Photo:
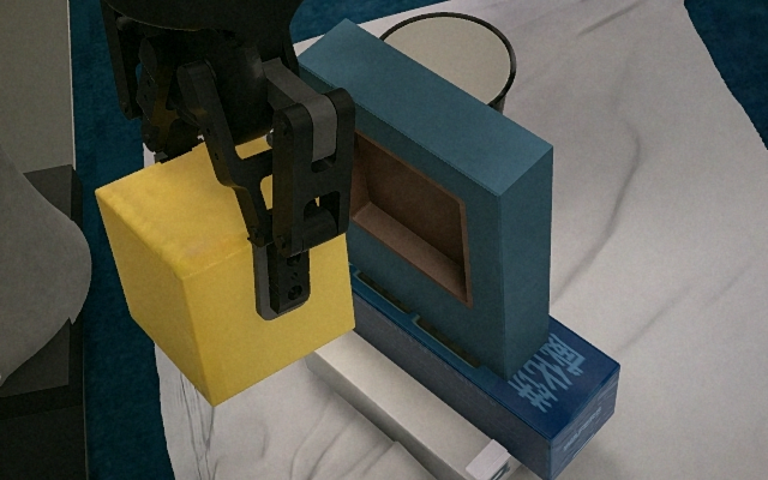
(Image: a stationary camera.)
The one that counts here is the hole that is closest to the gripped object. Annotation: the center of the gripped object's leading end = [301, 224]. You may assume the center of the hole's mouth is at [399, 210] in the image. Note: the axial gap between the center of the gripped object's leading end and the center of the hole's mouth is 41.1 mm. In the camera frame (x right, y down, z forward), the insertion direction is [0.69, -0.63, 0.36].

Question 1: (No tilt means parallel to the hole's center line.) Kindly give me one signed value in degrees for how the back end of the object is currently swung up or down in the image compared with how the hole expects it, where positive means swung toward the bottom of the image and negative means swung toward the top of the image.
-12°
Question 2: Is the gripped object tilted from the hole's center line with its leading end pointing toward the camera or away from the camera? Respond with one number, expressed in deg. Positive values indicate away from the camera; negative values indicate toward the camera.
+5
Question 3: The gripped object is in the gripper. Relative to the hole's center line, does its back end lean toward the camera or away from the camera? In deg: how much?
5 deg toward
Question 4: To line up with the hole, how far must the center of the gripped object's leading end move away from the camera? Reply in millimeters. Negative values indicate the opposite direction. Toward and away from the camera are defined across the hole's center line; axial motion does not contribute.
+8
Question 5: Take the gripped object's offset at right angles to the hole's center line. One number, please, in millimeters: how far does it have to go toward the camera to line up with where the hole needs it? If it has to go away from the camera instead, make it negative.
-8 mm
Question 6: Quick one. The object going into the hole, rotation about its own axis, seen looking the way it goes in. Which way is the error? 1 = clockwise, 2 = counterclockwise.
2
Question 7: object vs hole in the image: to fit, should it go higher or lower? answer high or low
low
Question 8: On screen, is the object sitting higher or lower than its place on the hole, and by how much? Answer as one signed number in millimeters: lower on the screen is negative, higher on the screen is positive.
+24 mm
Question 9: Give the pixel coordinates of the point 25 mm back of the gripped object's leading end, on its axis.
[251, 250]
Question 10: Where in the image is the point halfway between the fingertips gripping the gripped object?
[233, 261]
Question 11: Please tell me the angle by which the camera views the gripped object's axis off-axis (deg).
67
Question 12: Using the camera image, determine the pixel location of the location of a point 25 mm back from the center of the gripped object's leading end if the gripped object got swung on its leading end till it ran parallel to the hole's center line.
[257, 262]
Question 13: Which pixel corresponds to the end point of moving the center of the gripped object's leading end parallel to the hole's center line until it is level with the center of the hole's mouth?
[369, 165]
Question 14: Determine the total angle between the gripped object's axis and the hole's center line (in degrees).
13
